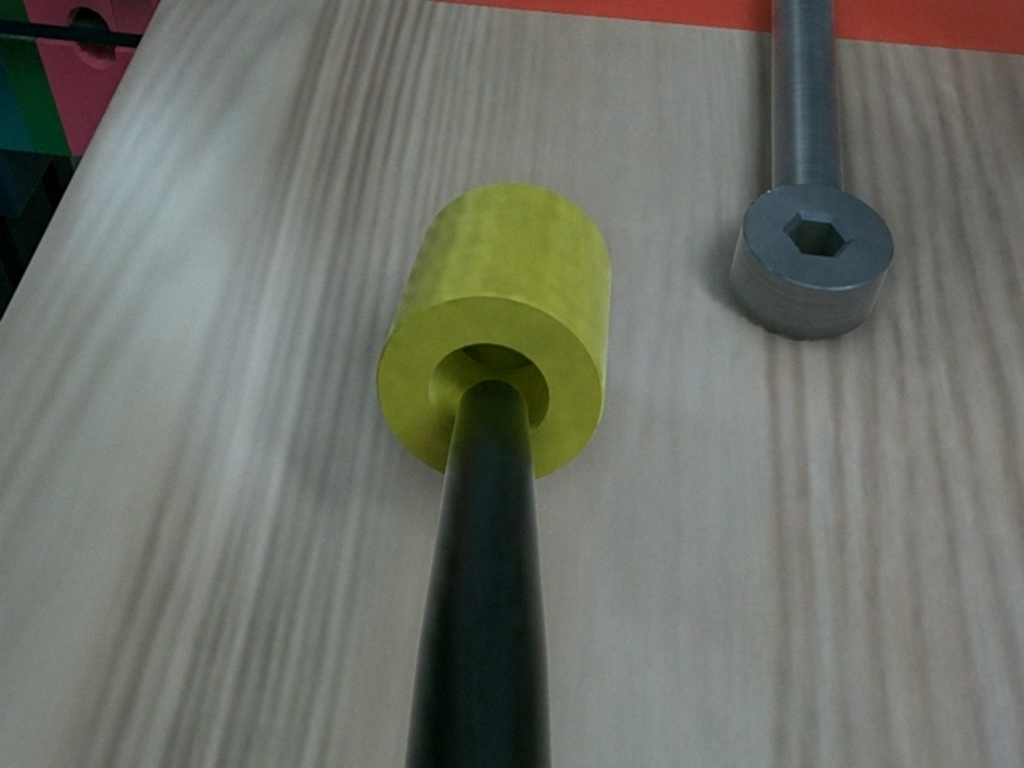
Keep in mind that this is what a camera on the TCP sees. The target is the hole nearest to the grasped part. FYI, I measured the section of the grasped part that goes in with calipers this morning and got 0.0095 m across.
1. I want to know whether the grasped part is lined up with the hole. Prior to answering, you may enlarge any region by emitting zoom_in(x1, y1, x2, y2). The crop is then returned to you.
zoom_in(290, 240, 660, 610)
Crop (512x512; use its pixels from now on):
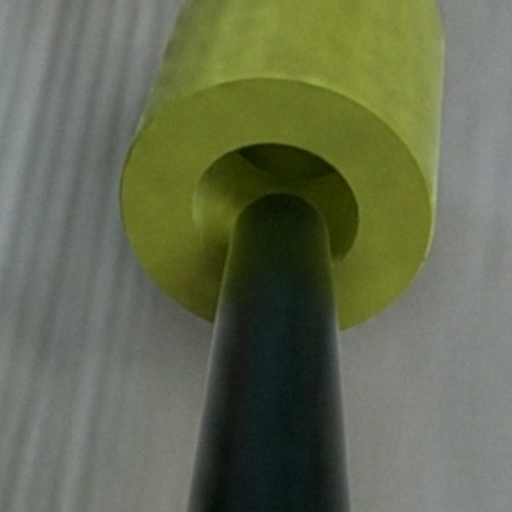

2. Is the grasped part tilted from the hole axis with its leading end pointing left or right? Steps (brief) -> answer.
Leading end at [280, 224]
30 mm back along its center line: [272, 437]
If it were straight, that would be at [233, 460]
The difference has a component of 33.2 px right
At about 14.39 px/mm, that's 33.2 / 14.39 = 2.3 mm
Its tail end leans asin(2.3 / 30) = 4° that way, so its leading end points left
Answer: left

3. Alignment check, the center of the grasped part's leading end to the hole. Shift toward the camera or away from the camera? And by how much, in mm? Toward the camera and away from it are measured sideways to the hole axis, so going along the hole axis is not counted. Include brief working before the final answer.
Leading end at [280, 224], hole at [275, 215]
Gap along the axis ≈ 0.4 mm
Pushed straight in, it lands at [281, 221]
Its miss has a component of 4.8 px away from the camera
Scale that way ≈ 9.77 px/mm
Offset = 4.8 / 9.77 = 0.5 mm
Answer: toward, 0.5 mm

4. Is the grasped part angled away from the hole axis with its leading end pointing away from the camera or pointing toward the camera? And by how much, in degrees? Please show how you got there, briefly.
If it were straight, the grasped part would be seen about 34° from end-on
It's seen about 29° from end-on
Its tail end leans 34 - 29 = 5° toward the camera, so its leading end points away from the camera
Answer: away, 5°
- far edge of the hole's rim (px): [261, 282]
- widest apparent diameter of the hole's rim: 168 px
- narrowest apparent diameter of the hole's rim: 138 px
